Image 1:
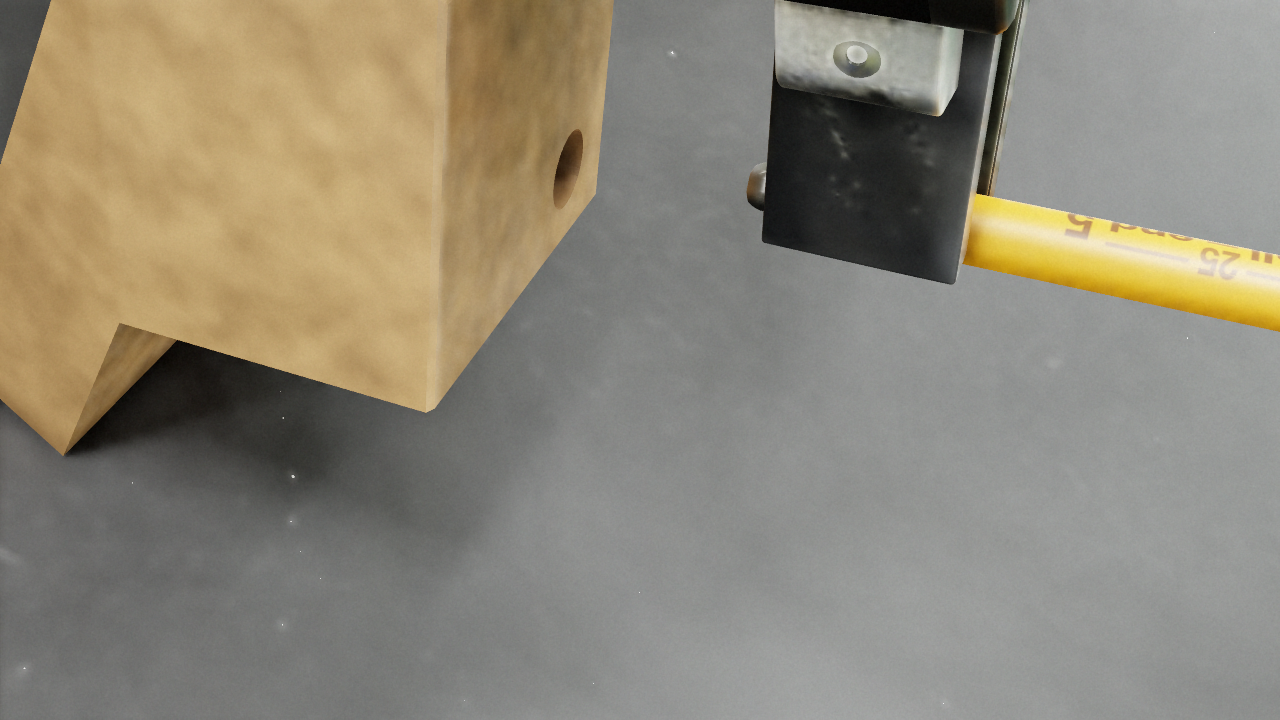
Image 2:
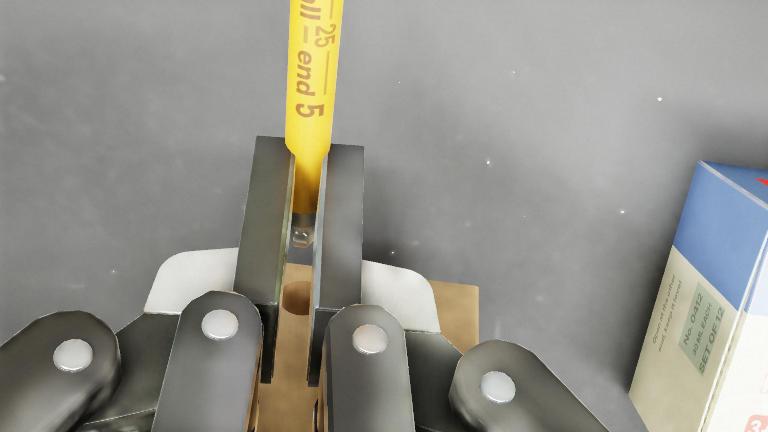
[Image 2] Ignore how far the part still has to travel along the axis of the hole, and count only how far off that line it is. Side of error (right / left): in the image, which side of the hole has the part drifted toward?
Left
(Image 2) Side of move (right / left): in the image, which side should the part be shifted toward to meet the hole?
Right
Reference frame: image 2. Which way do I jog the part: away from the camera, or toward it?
away
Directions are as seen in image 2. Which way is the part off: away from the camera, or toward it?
toward
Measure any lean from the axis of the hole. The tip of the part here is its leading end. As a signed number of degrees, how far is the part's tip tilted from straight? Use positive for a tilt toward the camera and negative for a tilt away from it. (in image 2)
-3°
